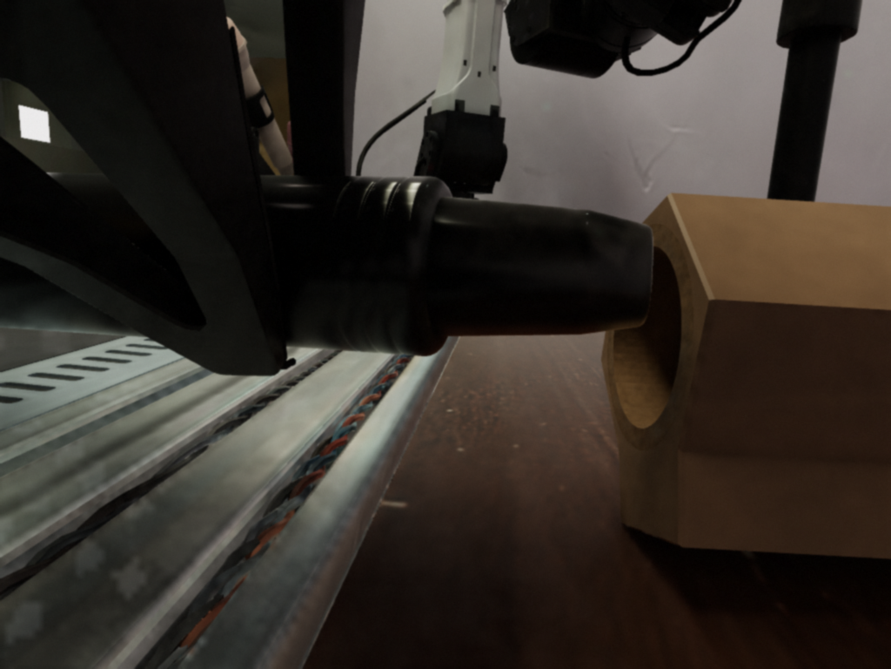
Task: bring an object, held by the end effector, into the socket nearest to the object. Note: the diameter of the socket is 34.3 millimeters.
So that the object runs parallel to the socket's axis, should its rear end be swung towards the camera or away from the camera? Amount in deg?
13° towards

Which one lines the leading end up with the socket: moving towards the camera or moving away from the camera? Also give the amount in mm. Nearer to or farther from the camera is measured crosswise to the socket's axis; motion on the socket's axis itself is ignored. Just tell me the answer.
12.5 mm away

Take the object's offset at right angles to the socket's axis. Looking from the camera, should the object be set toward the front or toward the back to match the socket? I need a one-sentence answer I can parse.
It should be set toward the back.
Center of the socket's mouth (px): (641, 337)
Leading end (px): (647, 276)
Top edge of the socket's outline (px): (649, 246)
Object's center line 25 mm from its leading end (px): (498, 270)
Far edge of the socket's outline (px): (614, 331)
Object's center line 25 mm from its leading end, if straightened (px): (497, 267)
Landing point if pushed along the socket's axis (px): (674, 278)
